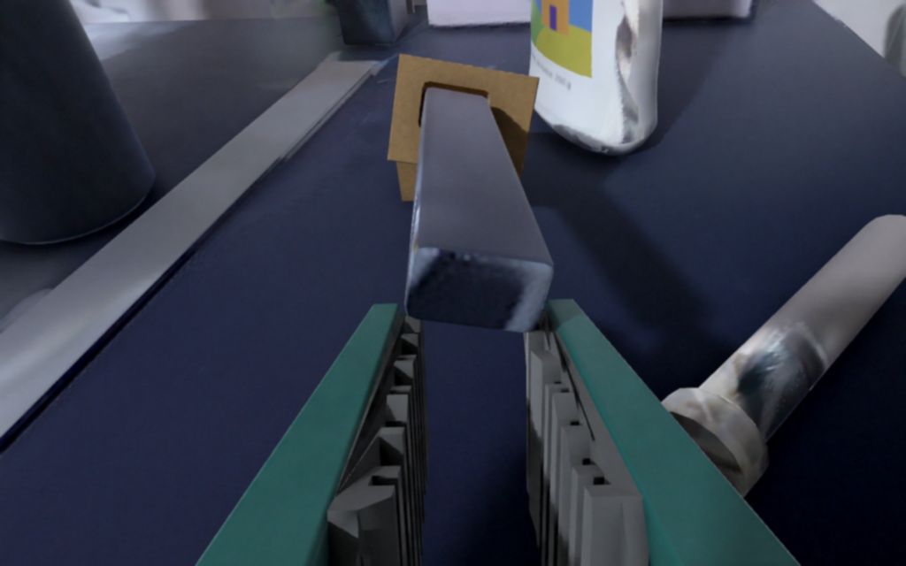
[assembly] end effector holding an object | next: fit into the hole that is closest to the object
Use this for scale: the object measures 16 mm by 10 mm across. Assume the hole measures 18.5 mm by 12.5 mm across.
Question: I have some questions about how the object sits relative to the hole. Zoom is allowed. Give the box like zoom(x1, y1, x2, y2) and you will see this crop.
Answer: zoom(350, 0, 540, 190)
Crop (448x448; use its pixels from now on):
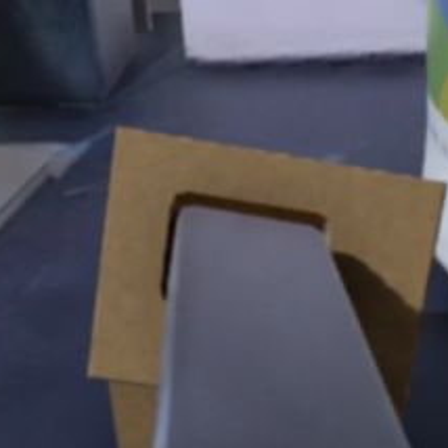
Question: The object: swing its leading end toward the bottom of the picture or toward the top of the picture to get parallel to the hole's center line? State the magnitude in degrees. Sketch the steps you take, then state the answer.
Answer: Leading end at (244, 260)
50 mm back along its center line: (265, 408)
If it were straight, that would be at (285, 246)
The difference has a component of 162.7 px toward the bottom of the picture
At about 13.96 px/mm, that's 162.7 / 13.96 = 11.7 mm
Its back end leans asin(11.7 / 50) = 14° that way, so its leading end points toward the top of the picture
Answer: 14 degrees down
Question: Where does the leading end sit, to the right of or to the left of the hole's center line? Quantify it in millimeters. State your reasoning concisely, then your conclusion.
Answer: Leading end at (244, 260), hole at (245, 259)
Gap along the axis ≈ 5.2 mm
Pushed straight in, it lands at (242, 261)
Its miss has a component of 3.1 px to the left
Scale that way ≈ 8.76 px/mm
Offset = 3.1 / 8.76 = 0.4 mm
Answer: 0.4 mm left
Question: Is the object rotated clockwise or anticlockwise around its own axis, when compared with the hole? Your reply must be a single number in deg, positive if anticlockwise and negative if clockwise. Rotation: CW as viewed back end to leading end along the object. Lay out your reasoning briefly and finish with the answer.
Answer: Across its leading end, its midline runs from (172, 248) to (316, 272)
Matched to the hole, that would run from (172, 249) to (316, 272)
So it's rolled about 1° clockwise
Answer: -1
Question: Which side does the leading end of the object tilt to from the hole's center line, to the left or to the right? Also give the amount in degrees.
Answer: 2 degrees right
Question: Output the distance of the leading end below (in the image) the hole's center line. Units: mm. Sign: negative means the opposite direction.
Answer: 0.2
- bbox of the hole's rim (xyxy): [157, 188, 334, 328]
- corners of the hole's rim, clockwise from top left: (172, 188), (334, 215), (315, 328), (157, 303)
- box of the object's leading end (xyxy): [166, 201, 325, 317]
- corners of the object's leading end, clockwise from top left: (179, 201), (325, 226), (307, 317), (166, 293)
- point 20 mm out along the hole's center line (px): (257, 255)
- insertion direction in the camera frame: [-0.06, -0.29, 0.96]
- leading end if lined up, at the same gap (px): (248, 258)
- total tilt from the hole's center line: 14 degrees
